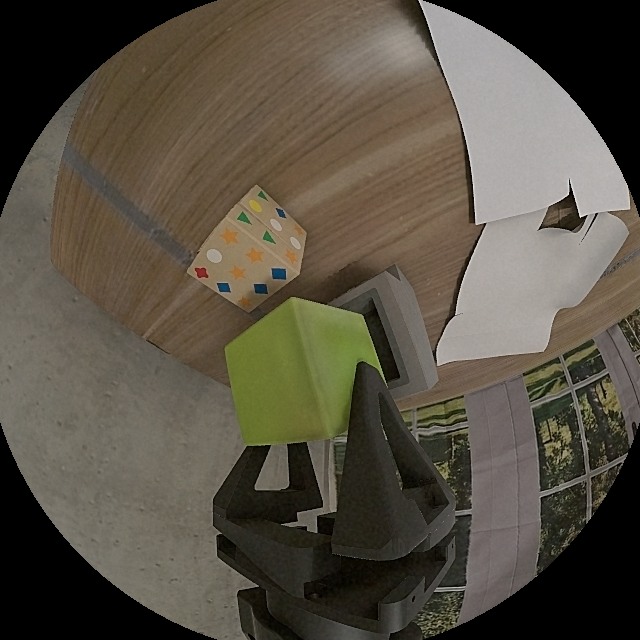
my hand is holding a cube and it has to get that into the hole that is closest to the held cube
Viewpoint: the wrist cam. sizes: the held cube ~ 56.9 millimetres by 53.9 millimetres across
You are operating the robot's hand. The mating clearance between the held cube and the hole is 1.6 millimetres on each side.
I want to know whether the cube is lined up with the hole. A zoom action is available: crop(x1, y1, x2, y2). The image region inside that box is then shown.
crop(160, 280, 450, 570)
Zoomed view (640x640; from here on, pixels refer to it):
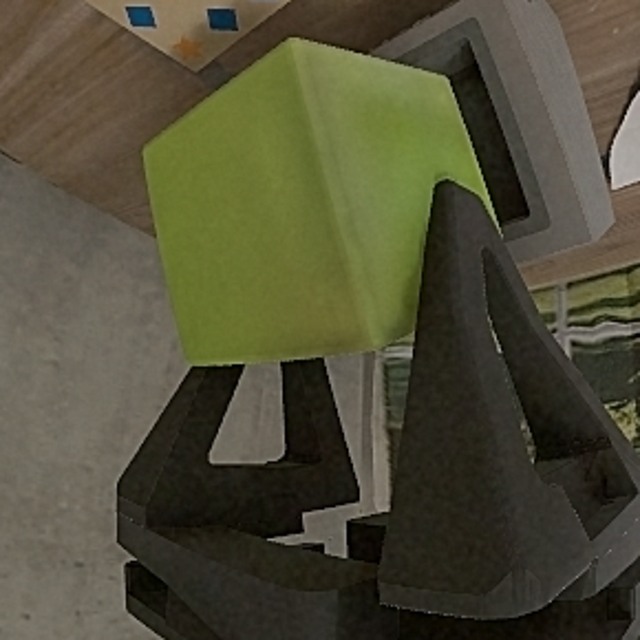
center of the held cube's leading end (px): (393, 207)
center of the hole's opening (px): (417, 158)
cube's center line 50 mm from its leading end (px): (252, 225)
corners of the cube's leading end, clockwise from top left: (299, 151), (448, 74), (516, 275), (345, 317)
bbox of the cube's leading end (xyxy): [299, 74, 516, 317]
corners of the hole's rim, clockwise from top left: (325, 110), (467, 35), (531, 216), (369, 265)
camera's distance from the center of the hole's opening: 16.2 cm
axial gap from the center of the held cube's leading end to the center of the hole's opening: 22.5 mm
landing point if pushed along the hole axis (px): (433, 198)

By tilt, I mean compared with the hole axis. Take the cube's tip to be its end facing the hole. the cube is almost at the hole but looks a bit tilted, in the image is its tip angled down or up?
its tip is angled down.

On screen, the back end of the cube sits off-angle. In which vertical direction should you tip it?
Down

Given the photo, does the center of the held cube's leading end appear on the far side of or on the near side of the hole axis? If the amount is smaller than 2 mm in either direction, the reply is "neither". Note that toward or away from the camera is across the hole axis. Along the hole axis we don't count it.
near side

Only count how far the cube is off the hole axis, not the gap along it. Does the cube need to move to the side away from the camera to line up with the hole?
Yes
